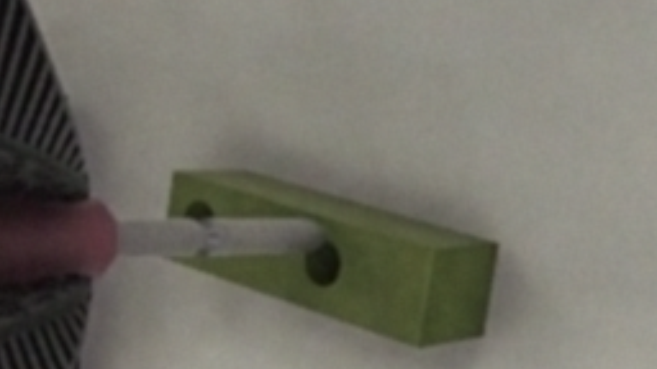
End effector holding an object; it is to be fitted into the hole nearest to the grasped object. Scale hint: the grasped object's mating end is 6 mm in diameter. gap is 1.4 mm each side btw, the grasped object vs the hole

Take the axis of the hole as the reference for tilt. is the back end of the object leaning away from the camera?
no
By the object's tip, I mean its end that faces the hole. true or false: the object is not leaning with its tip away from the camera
false
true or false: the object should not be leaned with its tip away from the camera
true
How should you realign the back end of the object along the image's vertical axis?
Tilt it down
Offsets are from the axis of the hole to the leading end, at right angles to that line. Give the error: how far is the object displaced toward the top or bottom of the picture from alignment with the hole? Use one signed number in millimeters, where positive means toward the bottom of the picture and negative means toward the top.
-5.0 mm
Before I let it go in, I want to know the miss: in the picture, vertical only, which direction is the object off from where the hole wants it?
Up
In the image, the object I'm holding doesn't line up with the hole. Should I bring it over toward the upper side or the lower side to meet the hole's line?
lower
